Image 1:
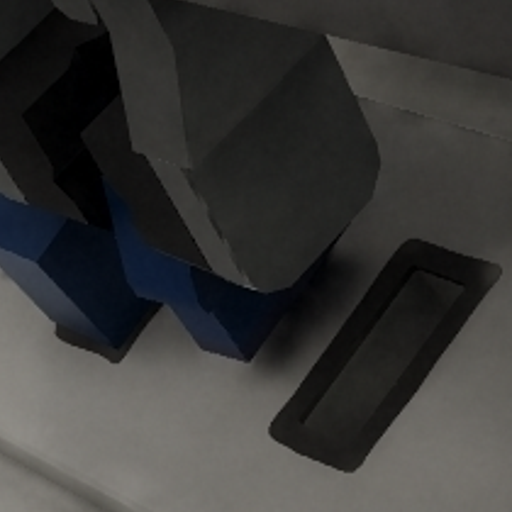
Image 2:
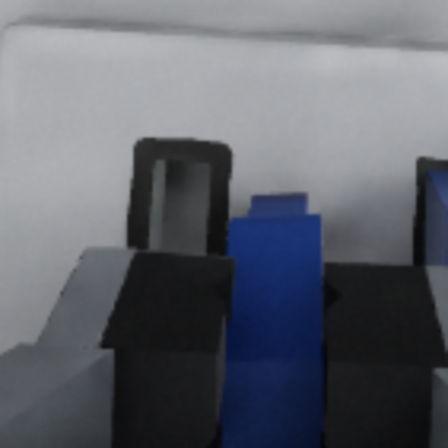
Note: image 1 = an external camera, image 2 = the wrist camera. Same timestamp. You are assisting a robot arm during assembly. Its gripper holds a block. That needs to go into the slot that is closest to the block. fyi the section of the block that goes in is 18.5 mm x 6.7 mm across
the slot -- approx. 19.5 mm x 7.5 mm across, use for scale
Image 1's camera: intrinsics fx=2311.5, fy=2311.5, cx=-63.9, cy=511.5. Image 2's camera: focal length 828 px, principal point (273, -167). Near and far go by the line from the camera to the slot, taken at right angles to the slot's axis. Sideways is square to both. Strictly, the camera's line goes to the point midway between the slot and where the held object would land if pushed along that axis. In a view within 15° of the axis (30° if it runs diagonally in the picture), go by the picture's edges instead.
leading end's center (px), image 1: (276, 284)
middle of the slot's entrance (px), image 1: (381, 353)
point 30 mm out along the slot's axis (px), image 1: (227, 169)
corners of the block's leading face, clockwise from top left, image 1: (302, 209), (352, 220), (248, 363), (200, 349)
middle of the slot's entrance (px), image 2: (176, 243)
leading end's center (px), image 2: (283, 273)
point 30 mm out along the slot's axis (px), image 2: (120, 362)
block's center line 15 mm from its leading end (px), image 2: (278, 345)
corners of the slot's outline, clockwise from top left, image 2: (152, 158), (212, 162), (201, 331), (140, 326)
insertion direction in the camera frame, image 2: [0.05, 0.14, 0.99]
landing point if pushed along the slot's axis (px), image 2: (284, 262)
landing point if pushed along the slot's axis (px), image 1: (293, 304)
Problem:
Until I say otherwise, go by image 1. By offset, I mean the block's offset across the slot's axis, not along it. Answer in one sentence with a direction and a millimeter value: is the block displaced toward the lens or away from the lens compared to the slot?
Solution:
It is displaced 13.1 mm away from the lens.
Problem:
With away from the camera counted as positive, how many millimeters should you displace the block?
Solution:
-13.1 mm
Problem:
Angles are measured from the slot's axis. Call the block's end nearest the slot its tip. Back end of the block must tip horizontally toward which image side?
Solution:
Left
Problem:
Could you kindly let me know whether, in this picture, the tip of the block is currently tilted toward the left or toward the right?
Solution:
The tip is tilted toward the left.
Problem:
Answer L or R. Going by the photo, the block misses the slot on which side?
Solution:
L
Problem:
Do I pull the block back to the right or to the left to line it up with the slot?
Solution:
right
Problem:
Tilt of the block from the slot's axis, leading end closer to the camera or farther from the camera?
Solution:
closer
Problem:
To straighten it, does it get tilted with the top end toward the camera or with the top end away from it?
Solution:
Top toward
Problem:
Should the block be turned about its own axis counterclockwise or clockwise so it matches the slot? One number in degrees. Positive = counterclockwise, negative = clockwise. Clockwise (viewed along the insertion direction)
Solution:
-5.9
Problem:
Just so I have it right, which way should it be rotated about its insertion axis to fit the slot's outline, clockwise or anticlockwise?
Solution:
Clockwise
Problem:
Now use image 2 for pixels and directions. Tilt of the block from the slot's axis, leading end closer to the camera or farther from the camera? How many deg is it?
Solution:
5.1 deg closer
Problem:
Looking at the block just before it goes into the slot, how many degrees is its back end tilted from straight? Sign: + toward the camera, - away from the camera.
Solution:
-5.1°
